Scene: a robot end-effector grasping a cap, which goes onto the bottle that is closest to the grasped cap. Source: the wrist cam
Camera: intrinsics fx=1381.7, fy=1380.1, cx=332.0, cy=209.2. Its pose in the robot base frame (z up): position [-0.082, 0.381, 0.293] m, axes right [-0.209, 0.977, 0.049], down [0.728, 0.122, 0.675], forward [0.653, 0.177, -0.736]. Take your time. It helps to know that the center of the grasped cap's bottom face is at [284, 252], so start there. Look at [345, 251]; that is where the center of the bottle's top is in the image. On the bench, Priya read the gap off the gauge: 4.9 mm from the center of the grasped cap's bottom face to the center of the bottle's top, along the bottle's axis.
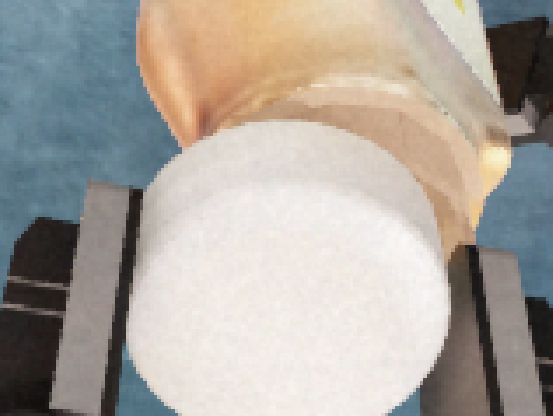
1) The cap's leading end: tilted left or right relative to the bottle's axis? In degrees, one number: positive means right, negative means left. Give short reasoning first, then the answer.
Leading end at [284, 252]
10 mm back along its center line: [287, 299]
If it were straight, that would be at [285, 307]
The difference has a component of 1.8 px right
At about 7.97 px/mm, that's 1.8 / 7.97 = 0.2 mm
Its rear end leans asin(0.2 / 10) = 1° that way, so its leading end points left
Final answer: -1
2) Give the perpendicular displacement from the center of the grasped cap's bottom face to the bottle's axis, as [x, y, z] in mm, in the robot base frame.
[3.2, 9.2, 0.0]
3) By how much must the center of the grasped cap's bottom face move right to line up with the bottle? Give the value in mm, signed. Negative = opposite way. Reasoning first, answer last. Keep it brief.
Leading end at [284, 252], bottle at [345, 251]
Gap along the axis ≈ 4.9 mm
Pushed straight on, it lands at [283, 226]
Its miss has a component of 60.7 px left
Scale that way ≈ 7.41 px/mm
Offset = 60.7 / 7.41 = 8.2 mm
Final answer: +8.2
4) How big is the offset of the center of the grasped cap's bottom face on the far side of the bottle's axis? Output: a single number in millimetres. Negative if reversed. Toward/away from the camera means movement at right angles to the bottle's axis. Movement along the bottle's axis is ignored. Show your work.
Leading end at [284, 252], bottle at [345, 251]
Gap along the axis ≈ 4.9 mm
Pushed straight on, it lands at [283, 226]
Its miss has a component of 28.5 px to the near side
Scale that way ≈ 5.34 px/mm
Offset = 28.5 / 5.34 = 5.3 mm
Final answer: -5.3
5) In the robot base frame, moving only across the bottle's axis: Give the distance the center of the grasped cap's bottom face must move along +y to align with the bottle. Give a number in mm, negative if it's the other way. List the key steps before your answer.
Move right ≈ 8.2 mm, along [-0.24, 0.97, 0.00]
Move to the far side ≈ 5.3 mm, along [0.97, 0.24, 0.00]
y: 8.2 × 0.97 + 5.3 × 0.24 = 9.2 mm
Final answer: +9.2
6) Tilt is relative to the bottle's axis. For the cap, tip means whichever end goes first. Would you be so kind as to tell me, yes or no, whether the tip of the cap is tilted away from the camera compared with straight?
Yes
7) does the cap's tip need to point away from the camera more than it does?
no
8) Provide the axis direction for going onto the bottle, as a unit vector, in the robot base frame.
[0.00, 0.00, -1.00]
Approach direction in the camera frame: [-0.05, -0.68, 0.74]
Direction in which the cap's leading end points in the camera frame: [-0.07, -0.56, 0.82]
